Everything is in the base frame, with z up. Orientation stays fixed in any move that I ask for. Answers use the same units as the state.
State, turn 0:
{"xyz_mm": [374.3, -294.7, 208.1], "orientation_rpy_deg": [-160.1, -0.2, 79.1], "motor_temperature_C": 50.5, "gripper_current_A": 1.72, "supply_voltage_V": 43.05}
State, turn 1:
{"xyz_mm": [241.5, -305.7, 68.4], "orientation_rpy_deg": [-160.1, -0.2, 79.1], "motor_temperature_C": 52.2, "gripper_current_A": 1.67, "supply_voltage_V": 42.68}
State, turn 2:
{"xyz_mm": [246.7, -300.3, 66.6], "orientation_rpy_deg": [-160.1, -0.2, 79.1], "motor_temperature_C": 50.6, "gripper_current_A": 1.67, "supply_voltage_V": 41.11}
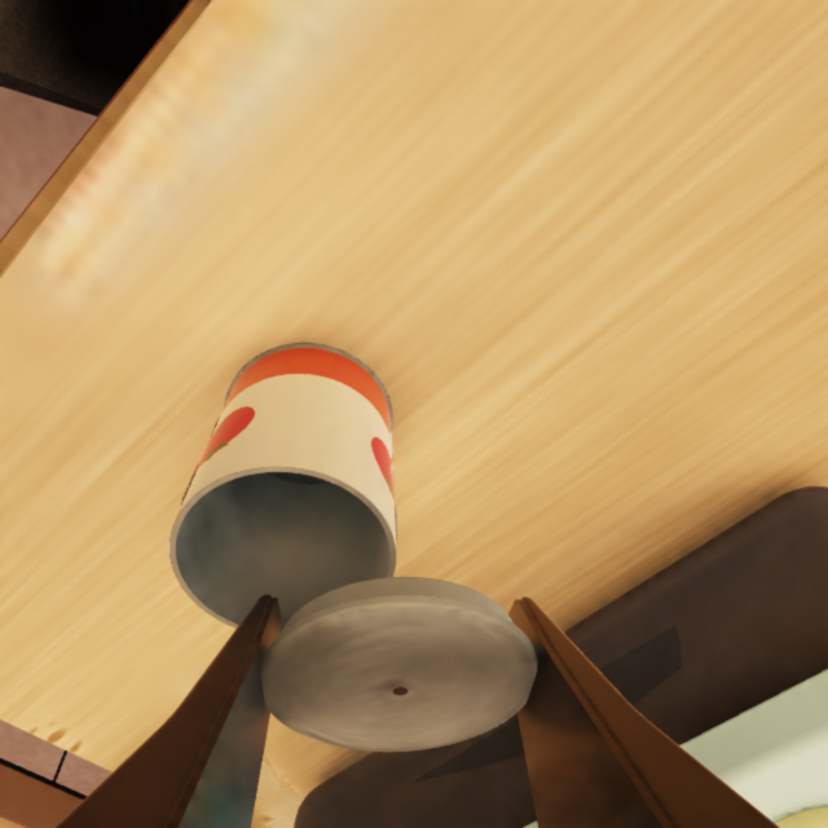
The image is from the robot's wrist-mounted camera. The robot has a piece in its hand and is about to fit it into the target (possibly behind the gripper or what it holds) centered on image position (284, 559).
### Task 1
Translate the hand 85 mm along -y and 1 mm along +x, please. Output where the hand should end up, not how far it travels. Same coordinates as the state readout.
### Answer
[247.7, -385.3, 66.6]
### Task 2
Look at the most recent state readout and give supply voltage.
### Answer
41.11 V
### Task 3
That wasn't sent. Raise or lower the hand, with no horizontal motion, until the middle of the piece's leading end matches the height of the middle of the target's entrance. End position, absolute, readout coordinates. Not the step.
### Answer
[246.7, -300.3, 46.1]
